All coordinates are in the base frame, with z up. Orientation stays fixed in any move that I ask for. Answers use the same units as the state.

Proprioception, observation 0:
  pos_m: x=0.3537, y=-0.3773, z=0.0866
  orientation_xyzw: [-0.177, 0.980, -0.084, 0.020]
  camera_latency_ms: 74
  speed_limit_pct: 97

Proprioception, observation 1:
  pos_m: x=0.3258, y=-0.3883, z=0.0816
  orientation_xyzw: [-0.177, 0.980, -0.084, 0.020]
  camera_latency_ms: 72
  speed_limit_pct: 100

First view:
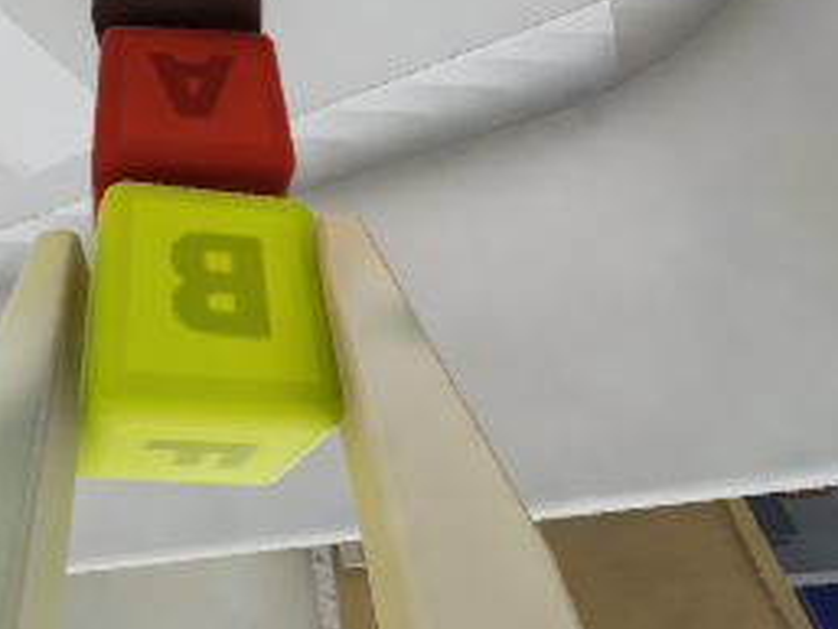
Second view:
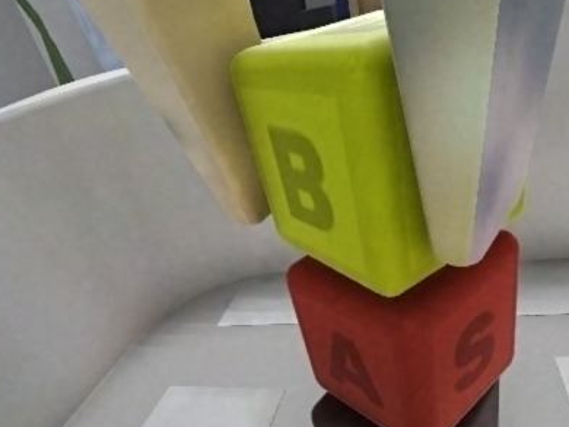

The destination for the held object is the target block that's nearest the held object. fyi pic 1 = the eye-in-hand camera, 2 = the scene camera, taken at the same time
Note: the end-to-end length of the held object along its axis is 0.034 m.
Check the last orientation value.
[-0.177, 0.980, -0.084, 0.020]

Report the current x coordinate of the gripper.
0.3258

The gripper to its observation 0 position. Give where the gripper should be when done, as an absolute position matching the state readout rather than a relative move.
x=0.3537, y=-0.3773, z=0.0866

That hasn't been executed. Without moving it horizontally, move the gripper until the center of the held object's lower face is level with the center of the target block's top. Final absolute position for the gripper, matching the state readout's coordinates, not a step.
x=0.3258, y=-0.3883, z=0.0789
